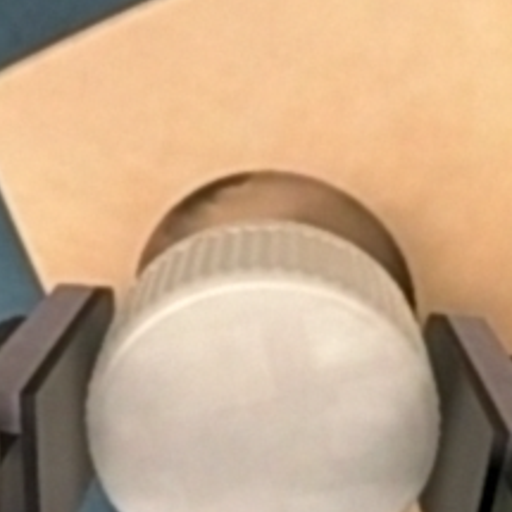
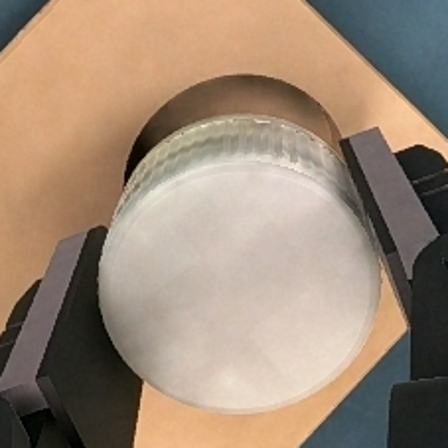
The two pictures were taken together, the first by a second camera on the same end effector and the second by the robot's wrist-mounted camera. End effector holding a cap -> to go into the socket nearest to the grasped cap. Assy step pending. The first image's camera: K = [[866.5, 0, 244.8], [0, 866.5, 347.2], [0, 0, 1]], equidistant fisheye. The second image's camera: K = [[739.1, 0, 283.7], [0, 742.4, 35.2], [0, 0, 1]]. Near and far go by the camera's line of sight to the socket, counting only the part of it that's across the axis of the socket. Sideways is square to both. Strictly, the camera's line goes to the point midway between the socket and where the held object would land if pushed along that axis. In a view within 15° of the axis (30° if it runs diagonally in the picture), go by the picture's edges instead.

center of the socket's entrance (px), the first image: [271, 312]
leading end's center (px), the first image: [264, 371]
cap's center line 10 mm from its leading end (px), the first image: [263, 407]
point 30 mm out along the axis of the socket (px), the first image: [230, 394]
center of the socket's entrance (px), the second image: [239, 185]
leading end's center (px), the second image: [242, 232]
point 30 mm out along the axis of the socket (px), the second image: [269, 259]
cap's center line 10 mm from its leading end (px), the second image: [241, 263]
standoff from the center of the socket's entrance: 20 mm
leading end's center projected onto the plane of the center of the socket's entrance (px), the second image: [226, 186]
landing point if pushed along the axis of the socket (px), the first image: [287, 320]
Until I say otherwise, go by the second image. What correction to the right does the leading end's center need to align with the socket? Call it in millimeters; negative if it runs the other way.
2
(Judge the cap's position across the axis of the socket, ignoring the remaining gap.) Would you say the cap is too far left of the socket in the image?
Yes
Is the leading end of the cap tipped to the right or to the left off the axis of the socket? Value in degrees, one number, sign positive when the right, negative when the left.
9.2
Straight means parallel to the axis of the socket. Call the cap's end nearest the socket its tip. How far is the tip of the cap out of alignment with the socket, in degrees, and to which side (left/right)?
9.2 degrees, right
